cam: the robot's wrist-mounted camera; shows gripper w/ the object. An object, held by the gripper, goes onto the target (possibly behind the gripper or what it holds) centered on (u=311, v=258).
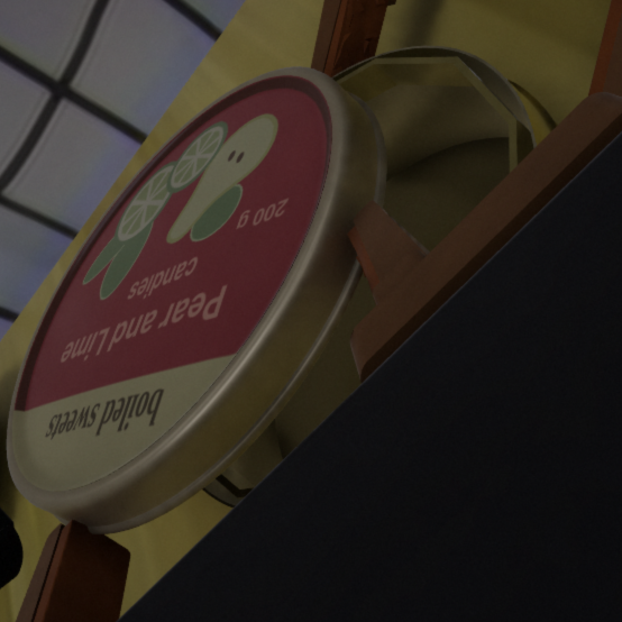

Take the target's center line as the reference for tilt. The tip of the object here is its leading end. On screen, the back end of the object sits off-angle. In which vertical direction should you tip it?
Down
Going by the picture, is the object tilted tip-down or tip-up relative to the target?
tip-down
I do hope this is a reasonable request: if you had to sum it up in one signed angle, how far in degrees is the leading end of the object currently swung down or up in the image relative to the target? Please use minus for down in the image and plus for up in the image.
-6°
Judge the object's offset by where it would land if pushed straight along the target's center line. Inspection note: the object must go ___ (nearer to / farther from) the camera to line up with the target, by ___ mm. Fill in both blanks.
Nearer to, 16.2 mm
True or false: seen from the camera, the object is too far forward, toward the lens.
False
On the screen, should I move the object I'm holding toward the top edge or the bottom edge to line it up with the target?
top
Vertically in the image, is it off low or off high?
Low
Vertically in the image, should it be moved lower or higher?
Higher
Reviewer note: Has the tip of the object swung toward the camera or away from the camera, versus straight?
The tip has swung 5° toward the camera.
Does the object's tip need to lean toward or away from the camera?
It needs to lean away from the camera.
